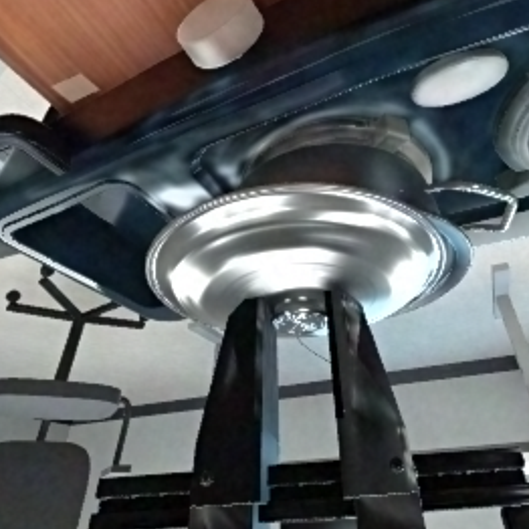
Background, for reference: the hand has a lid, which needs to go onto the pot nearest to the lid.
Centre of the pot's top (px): (336, 279)
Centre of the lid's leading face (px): (297, 273)
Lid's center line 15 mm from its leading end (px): (299, 317)
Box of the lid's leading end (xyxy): [148, 177, 442, 329]
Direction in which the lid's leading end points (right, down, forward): [-0.05, -0.73, 0.68]
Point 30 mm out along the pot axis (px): (344, 364)
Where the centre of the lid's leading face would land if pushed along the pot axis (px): (296, 256)
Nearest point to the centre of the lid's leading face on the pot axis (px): (337, 295)
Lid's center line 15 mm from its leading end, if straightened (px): (298, 318)
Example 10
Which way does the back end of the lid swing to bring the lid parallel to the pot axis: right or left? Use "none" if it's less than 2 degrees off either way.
none
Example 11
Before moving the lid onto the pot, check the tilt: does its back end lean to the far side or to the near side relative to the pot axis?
Near side
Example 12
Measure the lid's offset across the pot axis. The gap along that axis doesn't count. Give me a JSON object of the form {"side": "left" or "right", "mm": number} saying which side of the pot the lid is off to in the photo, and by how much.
{"side": "left", "mm": 13.5}
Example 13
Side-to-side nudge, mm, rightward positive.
13.5 mm
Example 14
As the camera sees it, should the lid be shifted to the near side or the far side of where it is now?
the far side
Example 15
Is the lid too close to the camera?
Yes.
